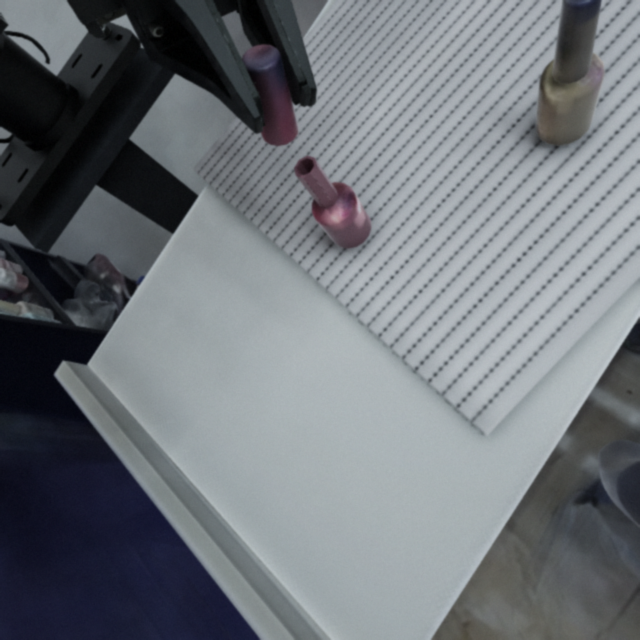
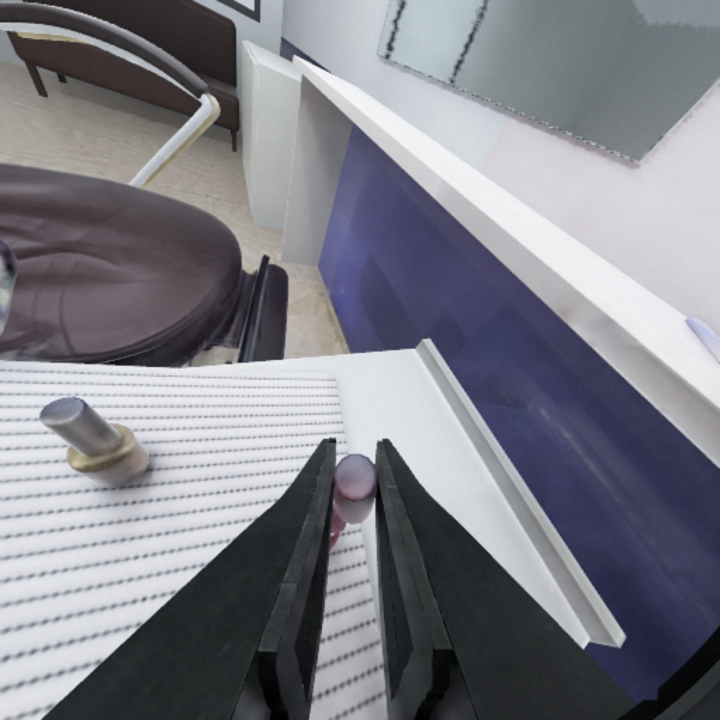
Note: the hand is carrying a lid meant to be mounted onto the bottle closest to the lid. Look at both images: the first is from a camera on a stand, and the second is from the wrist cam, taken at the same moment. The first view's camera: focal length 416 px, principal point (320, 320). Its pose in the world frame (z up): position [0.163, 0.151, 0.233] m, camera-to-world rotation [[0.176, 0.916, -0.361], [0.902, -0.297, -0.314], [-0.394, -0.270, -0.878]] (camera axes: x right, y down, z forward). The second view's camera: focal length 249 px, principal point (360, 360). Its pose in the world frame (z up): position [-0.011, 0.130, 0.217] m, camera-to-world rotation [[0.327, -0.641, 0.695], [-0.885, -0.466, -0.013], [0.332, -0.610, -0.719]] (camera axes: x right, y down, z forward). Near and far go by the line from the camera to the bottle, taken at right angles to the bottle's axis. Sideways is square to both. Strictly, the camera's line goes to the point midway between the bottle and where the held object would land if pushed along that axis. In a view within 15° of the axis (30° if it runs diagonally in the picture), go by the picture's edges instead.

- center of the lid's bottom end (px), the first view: (280, 133)
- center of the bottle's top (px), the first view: (305, 166)
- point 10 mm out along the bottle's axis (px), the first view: (296, 154)
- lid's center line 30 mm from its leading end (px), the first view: (262, 65)
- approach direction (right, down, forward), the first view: [0.39, 0.27, 0.88]
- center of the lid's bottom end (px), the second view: (353, 501)
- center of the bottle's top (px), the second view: (335, 518)
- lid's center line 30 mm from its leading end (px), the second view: (355, 478)
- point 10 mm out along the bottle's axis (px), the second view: (341, 515)
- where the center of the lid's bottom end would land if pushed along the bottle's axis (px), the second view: (336, 512)
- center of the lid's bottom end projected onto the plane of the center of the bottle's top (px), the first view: (307, 170)
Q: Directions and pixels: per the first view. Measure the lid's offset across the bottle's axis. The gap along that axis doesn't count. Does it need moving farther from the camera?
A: Yes.
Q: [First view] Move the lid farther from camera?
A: Yes
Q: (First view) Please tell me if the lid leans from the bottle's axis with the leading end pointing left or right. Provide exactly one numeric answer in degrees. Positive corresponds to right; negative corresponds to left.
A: -17.2
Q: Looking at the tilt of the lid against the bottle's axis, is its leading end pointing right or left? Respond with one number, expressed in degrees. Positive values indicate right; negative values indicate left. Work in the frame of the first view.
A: -17.2
